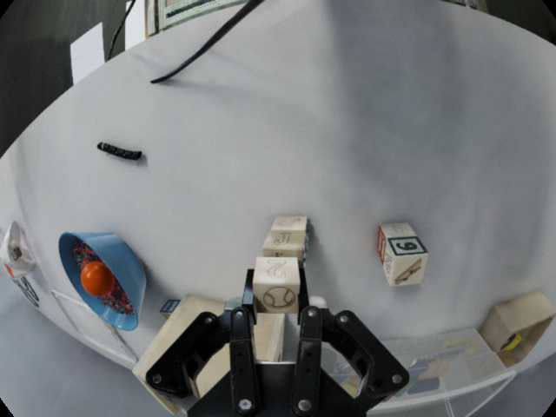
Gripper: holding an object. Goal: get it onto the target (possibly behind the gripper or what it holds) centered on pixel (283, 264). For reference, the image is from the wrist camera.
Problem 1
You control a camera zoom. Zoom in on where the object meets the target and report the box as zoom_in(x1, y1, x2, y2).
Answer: zoom_in(230, 210, 330, 310)
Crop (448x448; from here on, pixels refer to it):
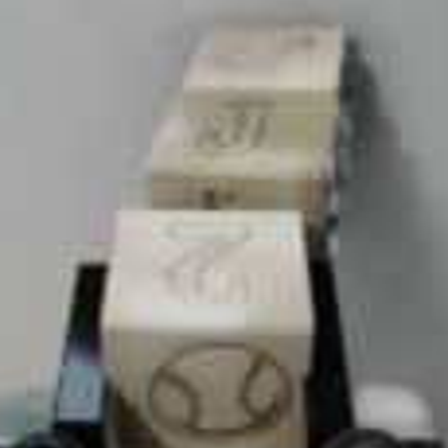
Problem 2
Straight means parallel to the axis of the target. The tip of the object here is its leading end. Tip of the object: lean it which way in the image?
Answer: Right
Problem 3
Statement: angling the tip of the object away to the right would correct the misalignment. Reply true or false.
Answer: true
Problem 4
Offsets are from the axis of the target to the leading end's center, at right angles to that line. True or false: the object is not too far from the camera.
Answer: False
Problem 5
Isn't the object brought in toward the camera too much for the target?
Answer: No
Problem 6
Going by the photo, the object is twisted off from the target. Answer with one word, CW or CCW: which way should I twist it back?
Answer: CCW
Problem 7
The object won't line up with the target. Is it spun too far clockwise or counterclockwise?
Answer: It's spun 5° too far clockwise.
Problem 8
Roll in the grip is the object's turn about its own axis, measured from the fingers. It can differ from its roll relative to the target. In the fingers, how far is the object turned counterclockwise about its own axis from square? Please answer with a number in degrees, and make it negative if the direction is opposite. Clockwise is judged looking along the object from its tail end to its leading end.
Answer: -2
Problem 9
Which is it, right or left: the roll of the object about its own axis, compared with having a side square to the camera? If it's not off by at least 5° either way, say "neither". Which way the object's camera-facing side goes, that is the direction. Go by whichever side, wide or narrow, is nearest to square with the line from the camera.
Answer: neither
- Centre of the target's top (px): (237, 245)
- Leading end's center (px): (208, 278)
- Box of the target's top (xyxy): [140, 167, 329, 316]
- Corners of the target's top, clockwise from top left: (140, 167), (327, 173), (329, 316), (157, 307)
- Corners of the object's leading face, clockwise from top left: (116, 205), (302, 207), (292, 343), (123, 341)
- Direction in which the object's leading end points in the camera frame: [0.00, -0.38, 0.93]
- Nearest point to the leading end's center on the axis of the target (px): (233, 260)
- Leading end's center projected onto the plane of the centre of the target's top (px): (213, 262)
